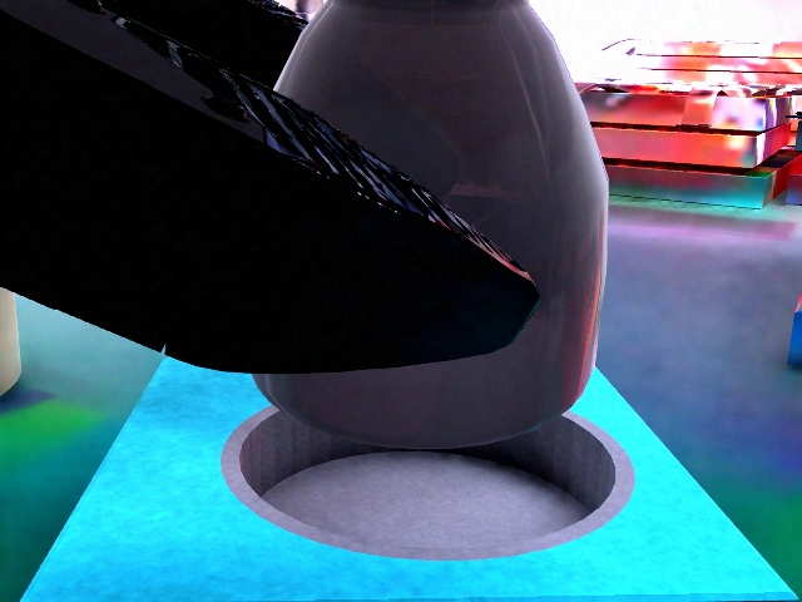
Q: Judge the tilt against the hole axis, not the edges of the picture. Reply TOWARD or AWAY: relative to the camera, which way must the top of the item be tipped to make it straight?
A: AWAY
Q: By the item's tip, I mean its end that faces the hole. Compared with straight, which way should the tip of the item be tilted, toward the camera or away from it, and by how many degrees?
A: Toward the camera, 10°
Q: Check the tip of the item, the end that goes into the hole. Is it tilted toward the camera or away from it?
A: Away from it
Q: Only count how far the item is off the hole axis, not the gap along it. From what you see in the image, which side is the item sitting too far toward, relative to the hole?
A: The left
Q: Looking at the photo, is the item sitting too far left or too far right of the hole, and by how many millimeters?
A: Too far left, 2.1 mm
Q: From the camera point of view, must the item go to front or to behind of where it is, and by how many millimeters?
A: To front, 12.8 mm
